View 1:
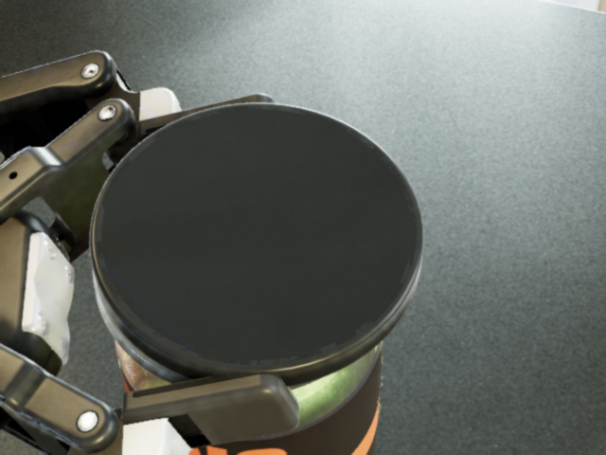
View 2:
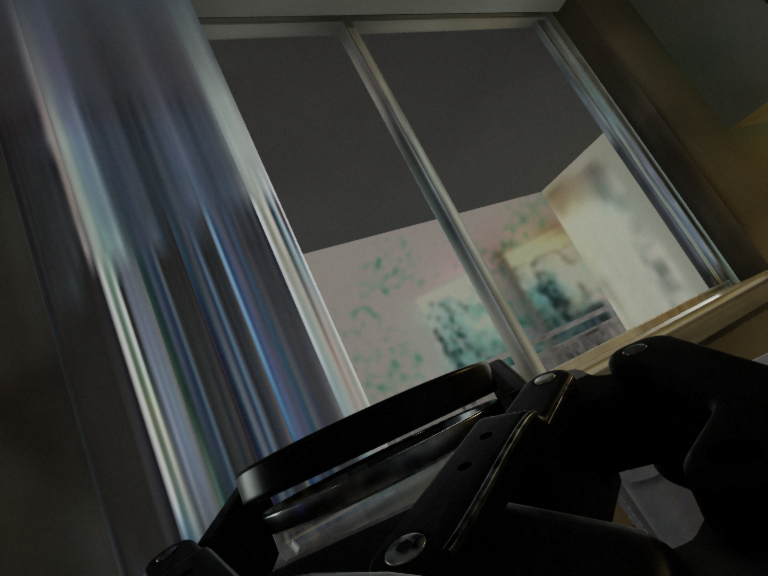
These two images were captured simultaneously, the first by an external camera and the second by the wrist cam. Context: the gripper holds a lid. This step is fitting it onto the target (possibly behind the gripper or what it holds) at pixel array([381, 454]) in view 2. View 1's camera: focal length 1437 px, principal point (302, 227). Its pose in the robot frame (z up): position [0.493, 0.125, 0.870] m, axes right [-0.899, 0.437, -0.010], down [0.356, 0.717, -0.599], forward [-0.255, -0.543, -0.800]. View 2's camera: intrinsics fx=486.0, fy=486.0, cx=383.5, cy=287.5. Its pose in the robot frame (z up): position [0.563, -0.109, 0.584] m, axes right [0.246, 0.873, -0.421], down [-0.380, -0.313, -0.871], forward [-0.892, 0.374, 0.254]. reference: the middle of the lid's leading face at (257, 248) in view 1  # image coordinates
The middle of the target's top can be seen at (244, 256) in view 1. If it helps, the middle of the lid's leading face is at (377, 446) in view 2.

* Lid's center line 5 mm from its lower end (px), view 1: (257, 236)
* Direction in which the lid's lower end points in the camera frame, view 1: [-0.01, 0.59, 0.81]
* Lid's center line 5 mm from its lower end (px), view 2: (371, 430)
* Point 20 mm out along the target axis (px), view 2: (353, 391)
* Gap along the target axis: 2.5 mm
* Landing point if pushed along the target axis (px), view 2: (381, 453)
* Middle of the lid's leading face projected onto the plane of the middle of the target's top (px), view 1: (257, 254)
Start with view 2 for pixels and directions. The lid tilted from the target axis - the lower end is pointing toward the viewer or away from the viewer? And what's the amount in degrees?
1° toward
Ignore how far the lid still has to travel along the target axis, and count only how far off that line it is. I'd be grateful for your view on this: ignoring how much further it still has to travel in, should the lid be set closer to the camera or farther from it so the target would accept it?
closer
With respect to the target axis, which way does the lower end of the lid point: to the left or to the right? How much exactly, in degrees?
1° left
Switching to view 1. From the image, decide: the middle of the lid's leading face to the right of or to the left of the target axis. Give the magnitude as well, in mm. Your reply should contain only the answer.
3.5 mm right
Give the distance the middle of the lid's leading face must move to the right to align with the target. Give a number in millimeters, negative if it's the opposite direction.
-3.5
